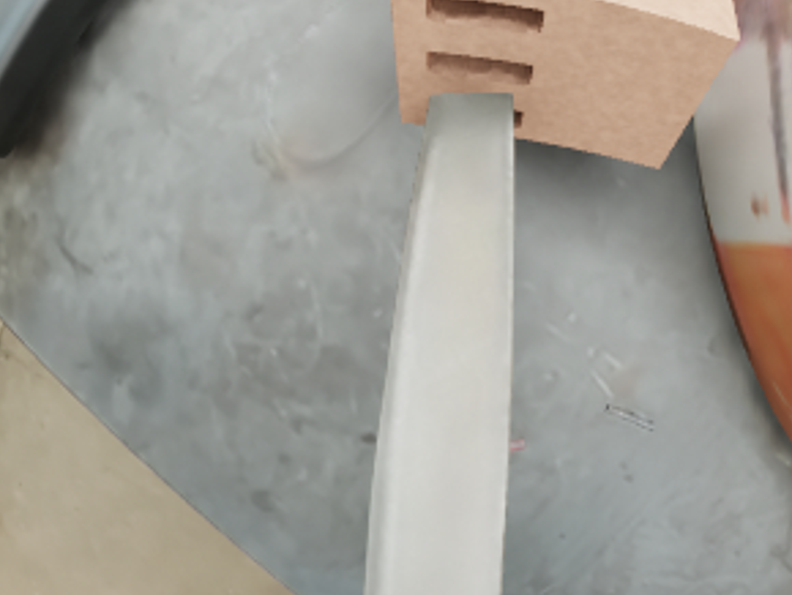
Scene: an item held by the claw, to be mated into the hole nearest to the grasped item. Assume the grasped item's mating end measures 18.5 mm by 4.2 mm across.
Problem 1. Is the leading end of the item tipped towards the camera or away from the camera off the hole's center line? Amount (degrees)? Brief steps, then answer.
If it were straight, the item would be seen about 48° from end-on
It's seen about 49° from end-on
Its rear end leans 49 - 48 = 1° away from the camera, so its leading end points towards the camera
So: 1° towards
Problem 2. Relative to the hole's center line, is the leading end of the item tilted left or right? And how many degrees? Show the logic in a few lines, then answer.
Leading end at (472, 98)
50 mm back along its center line: (453, 321)
If it were straight, that would be at (431, 316)
The difference has a component of 22.2 px right
At about 5.92 px/mm, that's 22.2 / 5.92 = 3.8 mm
Its rear end leans asin(3.8 / 50) = 4° that way, so its leading end points left
So: 4° left
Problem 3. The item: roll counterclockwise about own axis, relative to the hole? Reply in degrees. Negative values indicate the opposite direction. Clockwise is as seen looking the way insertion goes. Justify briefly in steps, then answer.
Across its leading end, its midline runs from (431, 100) to (513, 98)
Matched to the hole, that would run from (430, 96) to (513, 102)
So it's rolled about 9° counterclockwise
So: 9
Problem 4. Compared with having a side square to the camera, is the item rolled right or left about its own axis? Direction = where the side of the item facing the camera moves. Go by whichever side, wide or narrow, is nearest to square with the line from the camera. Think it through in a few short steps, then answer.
Across its leading end, its midline runs from (431, 100) to (513, 98)
Square to the camera, that would run from (430, 96) to (513, 102)
So it's rolled about 10° left
So: left
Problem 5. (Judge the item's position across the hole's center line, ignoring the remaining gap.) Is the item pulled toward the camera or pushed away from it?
pushed
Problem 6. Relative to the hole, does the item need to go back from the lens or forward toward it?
Forward toward the lens, 2.8 mm.
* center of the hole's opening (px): (479, 68)
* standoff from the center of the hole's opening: 6.8 mm
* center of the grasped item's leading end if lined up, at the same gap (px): (474, 90)
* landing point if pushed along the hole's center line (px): (476, 76)
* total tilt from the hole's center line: 4°
